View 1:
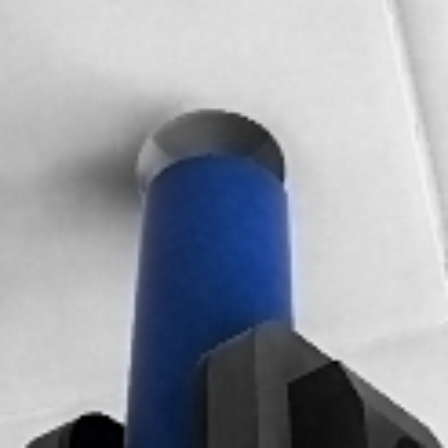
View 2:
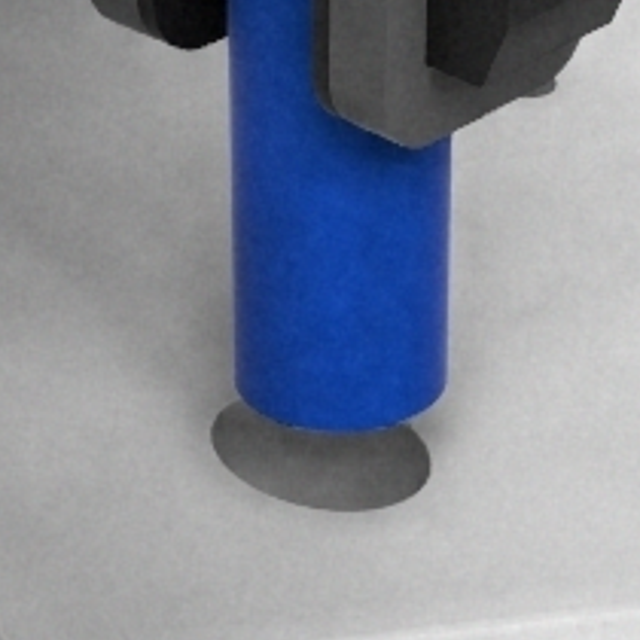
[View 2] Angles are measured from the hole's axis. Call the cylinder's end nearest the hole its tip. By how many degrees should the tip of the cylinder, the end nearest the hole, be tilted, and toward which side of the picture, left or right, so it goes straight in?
10° to the left

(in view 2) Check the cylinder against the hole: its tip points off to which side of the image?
Right
